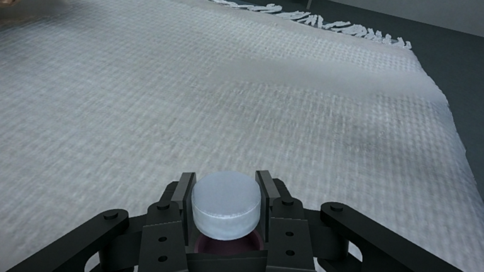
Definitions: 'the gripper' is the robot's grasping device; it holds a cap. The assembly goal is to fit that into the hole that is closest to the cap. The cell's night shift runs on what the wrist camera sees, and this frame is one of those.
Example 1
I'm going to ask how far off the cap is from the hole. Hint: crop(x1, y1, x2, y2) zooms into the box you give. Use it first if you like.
crop(180, 142, 310, 272)
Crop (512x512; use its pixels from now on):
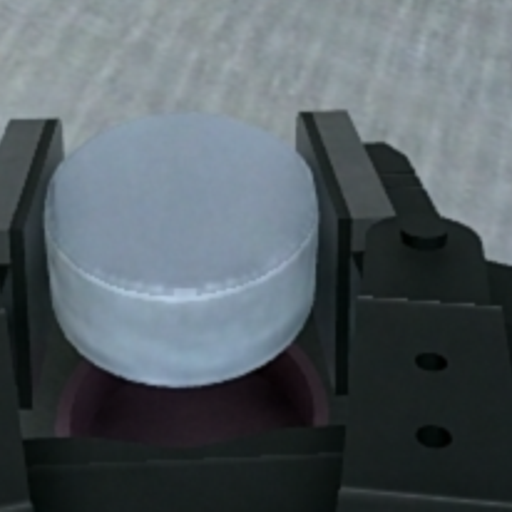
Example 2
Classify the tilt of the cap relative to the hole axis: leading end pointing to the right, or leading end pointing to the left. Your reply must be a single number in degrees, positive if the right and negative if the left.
-2
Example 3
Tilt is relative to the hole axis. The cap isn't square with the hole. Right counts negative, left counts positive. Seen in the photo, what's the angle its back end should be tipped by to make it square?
2°
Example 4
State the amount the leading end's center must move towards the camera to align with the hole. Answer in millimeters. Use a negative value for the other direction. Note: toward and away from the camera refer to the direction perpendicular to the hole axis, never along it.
-3
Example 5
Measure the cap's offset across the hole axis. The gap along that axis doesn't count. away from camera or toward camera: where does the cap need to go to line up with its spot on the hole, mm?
away from camera, 3 mm
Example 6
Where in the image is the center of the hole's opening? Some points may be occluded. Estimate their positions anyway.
(192, 410)
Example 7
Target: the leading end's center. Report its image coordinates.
(184, 285)
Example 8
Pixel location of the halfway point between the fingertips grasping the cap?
(181, 196)
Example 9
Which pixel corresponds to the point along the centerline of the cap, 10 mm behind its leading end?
(182, 229)
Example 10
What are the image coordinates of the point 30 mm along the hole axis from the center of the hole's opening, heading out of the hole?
(183, 256)
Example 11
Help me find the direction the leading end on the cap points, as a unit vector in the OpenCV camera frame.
[-0.01, 0.87, 0.50]
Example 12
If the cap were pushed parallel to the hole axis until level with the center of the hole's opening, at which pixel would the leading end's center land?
(192, 425)
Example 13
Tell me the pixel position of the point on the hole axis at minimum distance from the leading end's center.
(184, 271)
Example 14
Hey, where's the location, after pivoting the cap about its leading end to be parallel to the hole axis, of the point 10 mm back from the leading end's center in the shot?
(180, 228)
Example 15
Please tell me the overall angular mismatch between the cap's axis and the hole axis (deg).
2
